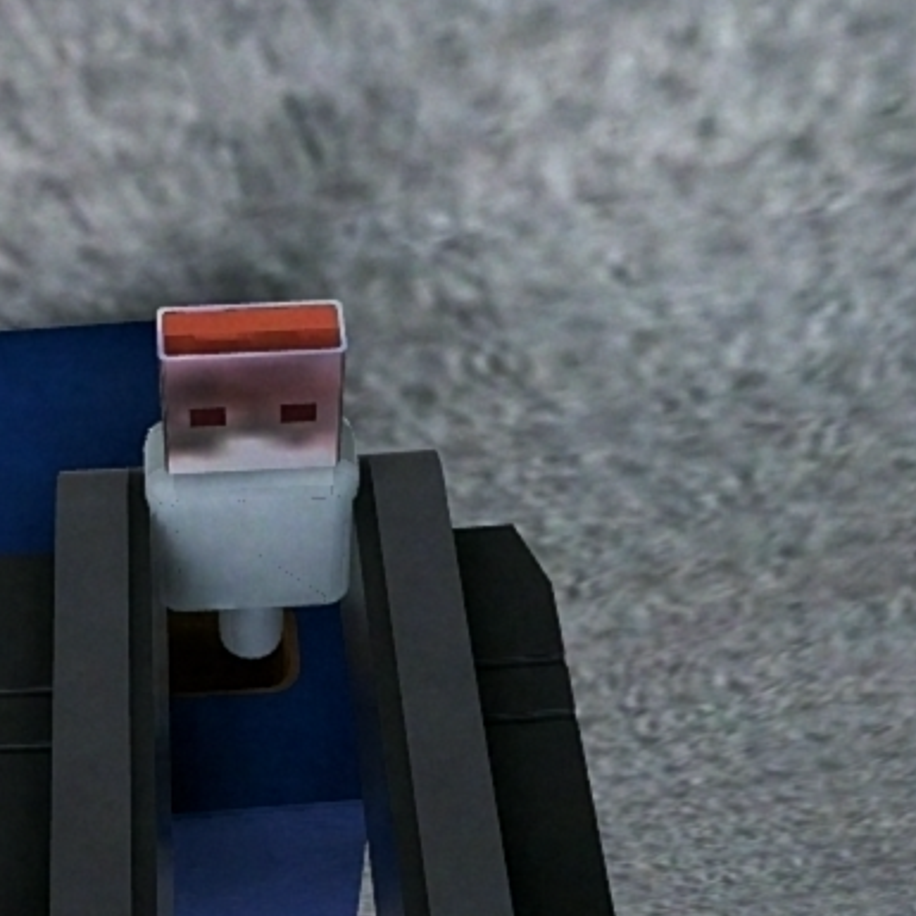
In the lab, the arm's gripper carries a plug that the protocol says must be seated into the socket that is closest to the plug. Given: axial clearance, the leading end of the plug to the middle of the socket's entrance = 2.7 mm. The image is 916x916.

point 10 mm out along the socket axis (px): (187, 591)
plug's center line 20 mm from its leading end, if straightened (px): (247, 506)
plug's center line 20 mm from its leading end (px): (250, 485)
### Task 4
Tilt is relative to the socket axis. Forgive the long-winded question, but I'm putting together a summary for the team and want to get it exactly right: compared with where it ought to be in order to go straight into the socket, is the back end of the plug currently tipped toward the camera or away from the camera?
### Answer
Away
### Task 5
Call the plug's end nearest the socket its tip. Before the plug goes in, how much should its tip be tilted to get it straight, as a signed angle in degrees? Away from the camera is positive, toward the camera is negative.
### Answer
+5°
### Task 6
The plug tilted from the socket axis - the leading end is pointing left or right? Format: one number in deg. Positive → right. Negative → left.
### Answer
-1
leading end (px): (251, 633)
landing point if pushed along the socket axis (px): (251, 648)
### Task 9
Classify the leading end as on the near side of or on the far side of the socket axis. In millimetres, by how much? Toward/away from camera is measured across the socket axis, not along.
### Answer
0.3 mm to the near side
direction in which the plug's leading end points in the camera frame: [0.02, 0.62, 0.78]
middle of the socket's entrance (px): (192, 649)
